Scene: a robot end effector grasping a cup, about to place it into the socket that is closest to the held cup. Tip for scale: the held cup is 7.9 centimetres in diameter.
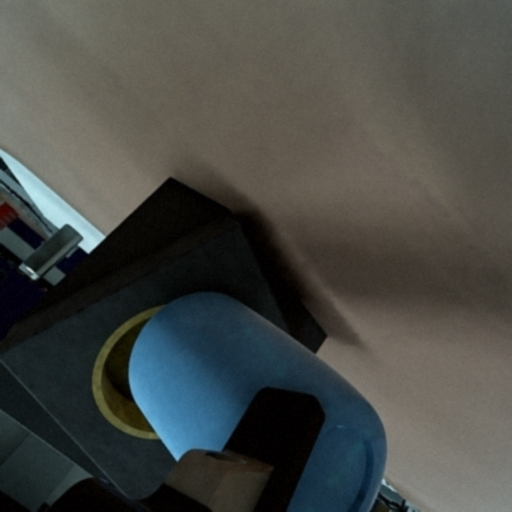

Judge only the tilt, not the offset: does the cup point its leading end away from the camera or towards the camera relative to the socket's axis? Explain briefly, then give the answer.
Leading end at (200, 359)
50 mm back along its center line: (241, 398)
If it were straight, that would be at (222, 419)
The difference has a component of 10.1 px towards the camera
At about 1.8 px/mm, that's 10.1 / 1.8 = 5.6 mm
Its back end leans asin(5.6 / 50) = 6° that way, so its leading end points away from the camera
=> away
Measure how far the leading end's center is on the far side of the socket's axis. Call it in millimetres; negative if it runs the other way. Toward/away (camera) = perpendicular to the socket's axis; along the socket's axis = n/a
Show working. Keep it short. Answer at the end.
Leading end at (200, 359), socket at (175, 374)
Gap along the axis ≈ 12.6 mm
Pushed straight in, it lands at (196, 348)
Its miss has a component of 17.1 px towards the camera
Scale that way ≈ 1.42 px/mm
Offset = 17.1 / 1.42 = 12.0 mm
=> -12.0
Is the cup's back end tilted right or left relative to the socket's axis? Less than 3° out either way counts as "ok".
right
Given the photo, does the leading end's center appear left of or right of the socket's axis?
right
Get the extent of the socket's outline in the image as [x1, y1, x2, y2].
[101, 310, 240, 432]
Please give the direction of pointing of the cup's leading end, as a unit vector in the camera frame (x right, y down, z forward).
[-0.50, -0.10, 0.86]
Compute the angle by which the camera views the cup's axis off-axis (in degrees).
30°
